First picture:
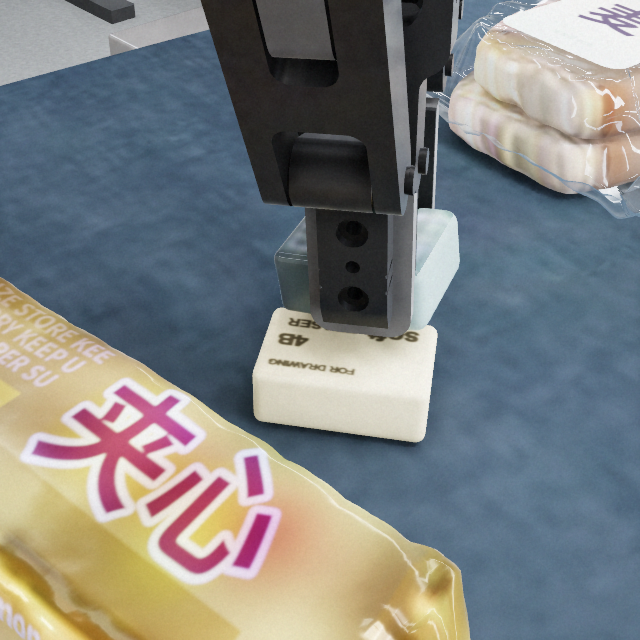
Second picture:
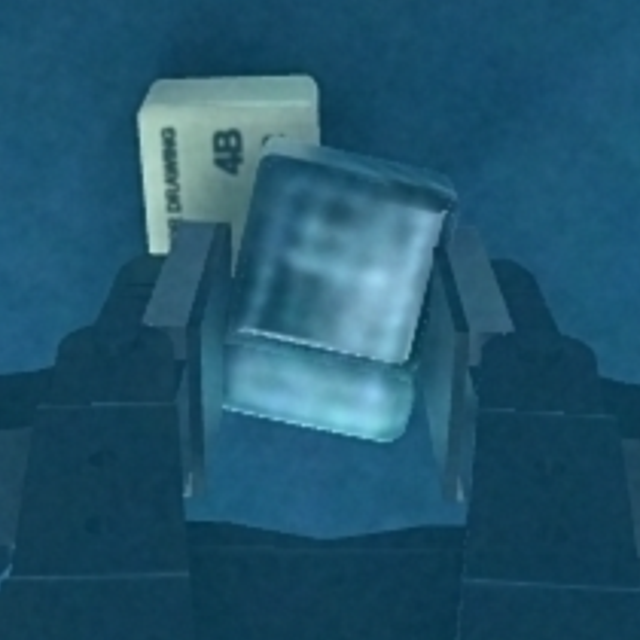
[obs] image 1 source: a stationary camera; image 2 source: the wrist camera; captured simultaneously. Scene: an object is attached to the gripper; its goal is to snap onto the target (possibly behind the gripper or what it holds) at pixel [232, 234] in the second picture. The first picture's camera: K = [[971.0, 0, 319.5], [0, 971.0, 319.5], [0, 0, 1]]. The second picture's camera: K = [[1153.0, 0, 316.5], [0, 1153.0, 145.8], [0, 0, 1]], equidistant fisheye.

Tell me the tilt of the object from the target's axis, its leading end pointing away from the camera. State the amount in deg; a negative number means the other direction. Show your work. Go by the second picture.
Leading end at (331, 270)
10 mm back along its center line: (332, 291)
If it were straight, that would be at (332, 302)
The difference has a component of 10.0 px closer to the camera
At about 6.56 px/mm, that's 10.0 / 6.56 = 1.5 mm
Its rear end leans asin(1.5 / 10) = 9° that way, so its leading end points farther from the camera
So: 9

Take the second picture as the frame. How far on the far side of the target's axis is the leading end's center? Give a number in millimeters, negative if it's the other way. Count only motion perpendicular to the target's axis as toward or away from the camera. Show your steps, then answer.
The second picture: leading end at (331, 270), target at (232, 234)
The first picture: leading end at (371, 290), target at (347, 346)
Let g be the gap along the axis, d the offset away from the second picture's camera, and s the offset to the right in the second picture
s ≈ 14.8 mm
In the second picture it looks 2.8 mm out along the axis: 0.41 g + 0.91 d - 0.1 s = 2.8
In the first picture it looks 13.7 mm out along the axis: 0.77 g - 0.14 d + 0.63 s = 13.7
Solving: g = 6.0 mm, d = 2.0 mm
So: 2.0

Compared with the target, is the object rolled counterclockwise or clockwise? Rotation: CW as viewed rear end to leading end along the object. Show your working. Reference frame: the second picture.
Across its leading end, its midline runs from (239, 250) to (423, 290)
Matched to the target, that would run from (237, 272) to (425, 268)
So it's rolled about 14° clockwise
So: Clockwise
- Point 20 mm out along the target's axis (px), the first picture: (351, 276)
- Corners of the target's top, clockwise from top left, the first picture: (275, 303), (437, 323), (428, 395), (251, 371)
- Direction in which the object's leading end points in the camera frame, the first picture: [0.13, 0.79, 0.60]
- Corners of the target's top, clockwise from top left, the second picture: (136, 109), (315, 104), (322, 348), (158, 351)
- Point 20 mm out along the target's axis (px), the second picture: (222, 295)
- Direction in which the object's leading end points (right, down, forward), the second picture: [0.01, -0.18, 0.98]
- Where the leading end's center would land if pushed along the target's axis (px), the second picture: (331, 252)
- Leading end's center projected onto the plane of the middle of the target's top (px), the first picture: (370, 310)
